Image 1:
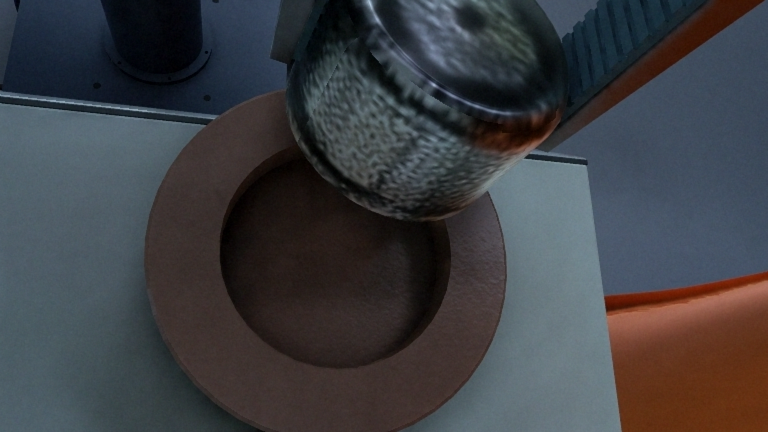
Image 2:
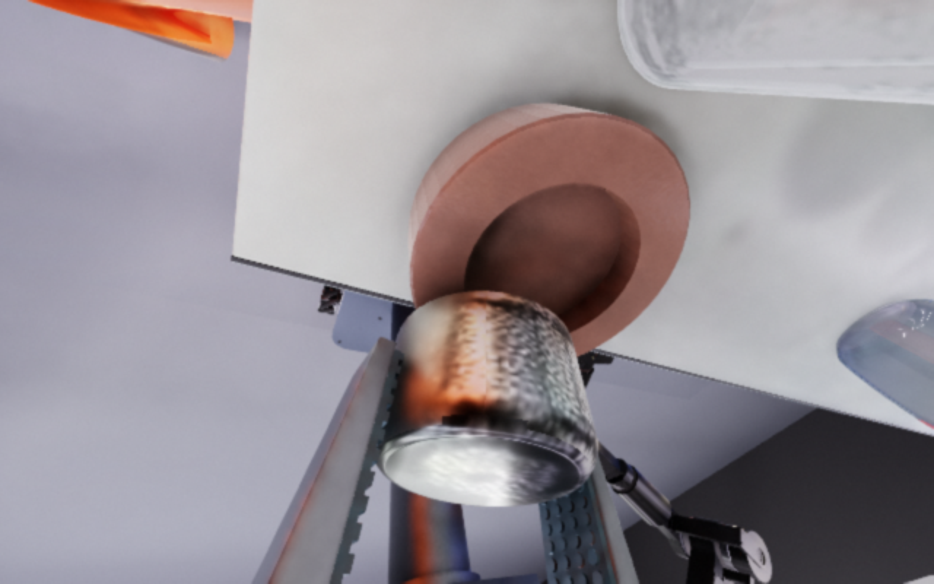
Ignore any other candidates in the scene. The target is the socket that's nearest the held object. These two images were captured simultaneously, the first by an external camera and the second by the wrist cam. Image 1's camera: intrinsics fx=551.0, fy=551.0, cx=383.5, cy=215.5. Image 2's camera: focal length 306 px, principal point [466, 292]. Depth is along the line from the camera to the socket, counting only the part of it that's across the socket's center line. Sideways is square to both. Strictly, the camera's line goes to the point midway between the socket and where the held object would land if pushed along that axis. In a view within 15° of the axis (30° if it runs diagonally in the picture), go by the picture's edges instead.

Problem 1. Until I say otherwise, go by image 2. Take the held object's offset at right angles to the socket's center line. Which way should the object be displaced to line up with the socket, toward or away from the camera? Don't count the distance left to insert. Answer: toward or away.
toward
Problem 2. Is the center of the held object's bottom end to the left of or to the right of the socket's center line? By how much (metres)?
Left, 0.0352 m
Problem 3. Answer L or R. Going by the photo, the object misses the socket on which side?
L
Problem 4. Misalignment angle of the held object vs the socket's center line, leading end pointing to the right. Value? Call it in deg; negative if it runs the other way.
15
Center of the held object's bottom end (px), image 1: [393, 123]
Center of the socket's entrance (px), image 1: [341, 247]
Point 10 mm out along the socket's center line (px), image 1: [349, 237]
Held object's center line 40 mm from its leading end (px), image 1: [468, 19]
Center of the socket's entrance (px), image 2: [553, 275]
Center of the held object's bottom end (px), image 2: [483, 354]
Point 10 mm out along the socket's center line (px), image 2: [565, 291]
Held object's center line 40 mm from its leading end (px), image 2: [480, 474]
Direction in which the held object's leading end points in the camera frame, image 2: [0.06, -0.66, 0.75]
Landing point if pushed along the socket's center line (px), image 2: [478, 337]
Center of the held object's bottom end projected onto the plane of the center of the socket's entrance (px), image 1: [385, 136]
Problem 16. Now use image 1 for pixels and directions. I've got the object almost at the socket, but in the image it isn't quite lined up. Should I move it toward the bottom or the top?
bottom
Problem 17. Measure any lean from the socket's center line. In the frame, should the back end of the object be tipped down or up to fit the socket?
down
